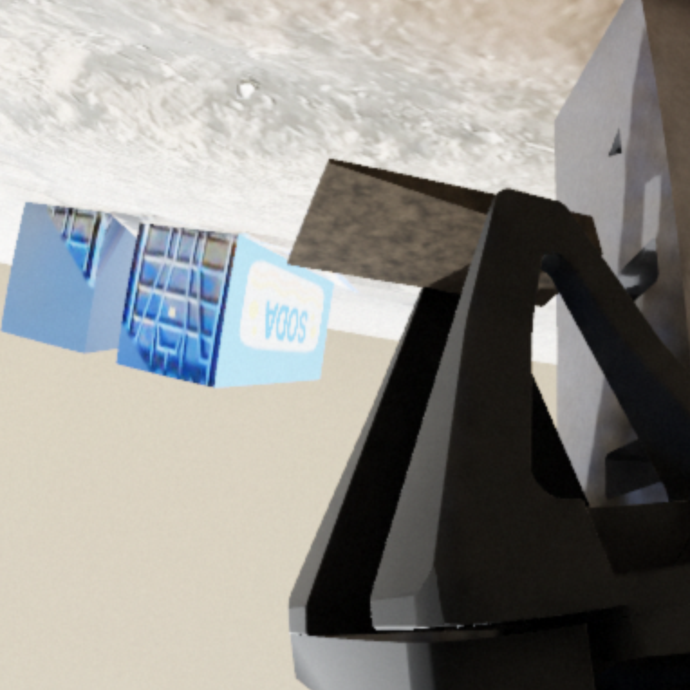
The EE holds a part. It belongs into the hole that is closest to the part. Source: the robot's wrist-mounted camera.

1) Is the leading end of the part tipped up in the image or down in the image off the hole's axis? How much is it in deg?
0°
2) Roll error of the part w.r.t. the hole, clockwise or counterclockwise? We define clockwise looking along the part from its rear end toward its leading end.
Counterclockwise
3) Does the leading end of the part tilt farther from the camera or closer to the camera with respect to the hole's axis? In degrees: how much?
Farther, 13°
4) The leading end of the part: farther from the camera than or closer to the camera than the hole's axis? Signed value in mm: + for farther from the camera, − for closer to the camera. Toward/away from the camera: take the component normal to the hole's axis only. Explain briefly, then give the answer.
Leading end at (568, 264), hole at (627, 285)
Gap along the axis ≈ 14.5 mm
Pushed straight in, it lands at (628, 275)
Its miss has a component of 1.0 px farther from the camera
Scale that way ≈ 1.9 px/mm
Offset = 1.0 / 1.9 = 0.5 mm
Final answer: 0.5
